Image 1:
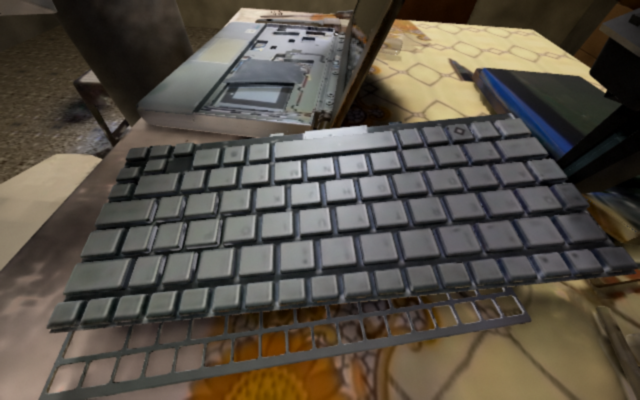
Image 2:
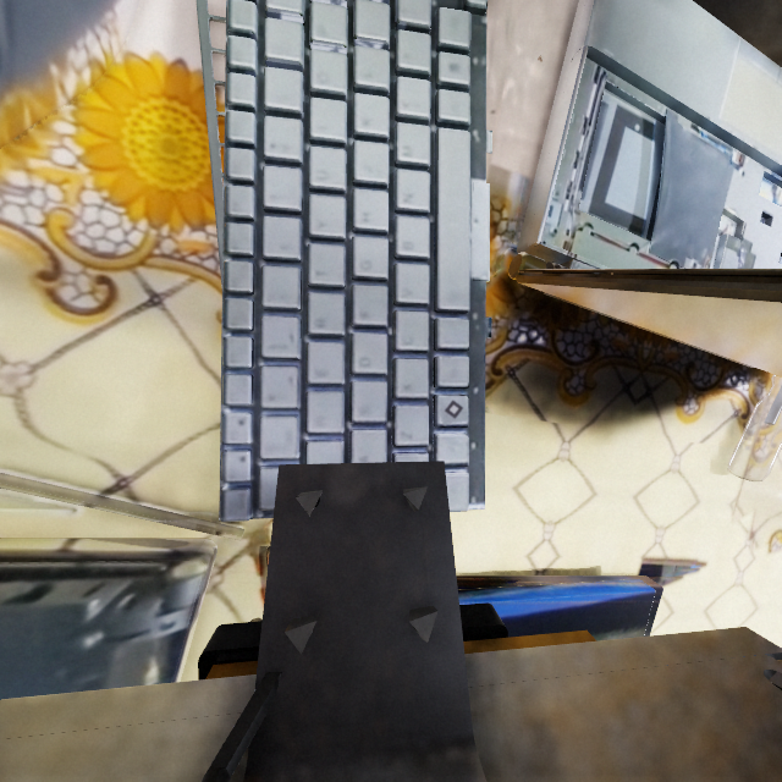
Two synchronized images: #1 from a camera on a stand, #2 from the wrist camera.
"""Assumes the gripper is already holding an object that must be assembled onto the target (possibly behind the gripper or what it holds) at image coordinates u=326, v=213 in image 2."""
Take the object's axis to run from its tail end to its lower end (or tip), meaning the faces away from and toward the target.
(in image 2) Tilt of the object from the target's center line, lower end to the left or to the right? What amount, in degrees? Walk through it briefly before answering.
Lower end at (365, 202)
10 mm back along its center line: (366, 184)
If it were straight, that would be at (369, 187)
The difference has a component of 3.2 px to the left
At about 2.71 px/mm, that's 3.2 / 2.71 = 1.2 mm
Its tail end leans asin(1.2 / 10) = 7° that way, so its lower end points to the right
Answer: 7° right
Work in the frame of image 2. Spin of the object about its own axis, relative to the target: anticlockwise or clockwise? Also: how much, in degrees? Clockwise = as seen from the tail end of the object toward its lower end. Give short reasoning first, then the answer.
Across its lower end, its midline runs from (224, 190) to (491, 212)
Matched to the target, that would run from (225, 198) to (491, 205)
So it's rolled about 3° clockwise
Answer: 3° clockwise
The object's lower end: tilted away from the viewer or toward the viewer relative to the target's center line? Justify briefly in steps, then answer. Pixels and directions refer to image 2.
Lower end at (365, 202)
10 mm back along its center line: (366, 184)
If it were straight, that would be at (369, 187)
The difference has a component of 2.5 px away from the viewer
At about 2.76 px/mm, that's 2.5 / 2.76 = 0.9 mm
Its tail end leans asin(0.9 / 10) = 5° that way, so its lower end points toward the viewer
Answer: toward
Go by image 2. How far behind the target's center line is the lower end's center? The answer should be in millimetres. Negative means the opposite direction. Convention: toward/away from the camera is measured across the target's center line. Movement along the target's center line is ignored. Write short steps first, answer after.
Image 2: lower end at (365, 202), target at (326, 213)
Image 1: lower end at (330, 198), target at (305, 259)
Let g be the gap along the axis, d the offset away from image 2's camera, and s the offset to the right in image 2
s ≈ 17.0 mm
In image 2 it looks 6.2 mm out along the axis: 0.43 g + 0.9 d - 0.1 s = 6.2
In image 1 it looks 14.0 mm across the axis (right is positive): -1.0 d + 0.07 s = 14.0
Solving: g = 45.2 mm, d = -12.8 mm
Answer: -12.8
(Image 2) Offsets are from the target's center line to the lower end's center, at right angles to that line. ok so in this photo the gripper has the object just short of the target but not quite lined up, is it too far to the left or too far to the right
too far to the right
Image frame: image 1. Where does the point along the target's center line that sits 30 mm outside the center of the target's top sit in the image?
(305, 237)
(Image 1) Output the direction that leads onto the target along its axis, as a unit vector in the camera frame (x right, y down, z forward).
[-0.05, 0.61, 0.79]
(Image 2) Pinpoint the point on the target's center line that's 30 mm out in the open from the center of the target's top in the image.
(326, 180)
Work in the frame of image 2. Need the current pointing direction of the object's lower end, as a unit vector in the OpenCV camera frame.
[-0.12, 0.01, 0.99]
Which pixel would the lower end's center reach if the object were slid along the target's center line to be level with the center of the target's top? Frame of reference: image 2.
(354, 245)
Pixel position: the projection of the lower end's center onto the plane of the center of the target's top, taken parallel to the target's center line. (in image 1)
(325, 237)
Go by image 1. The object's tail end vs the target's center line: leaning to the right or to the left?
left
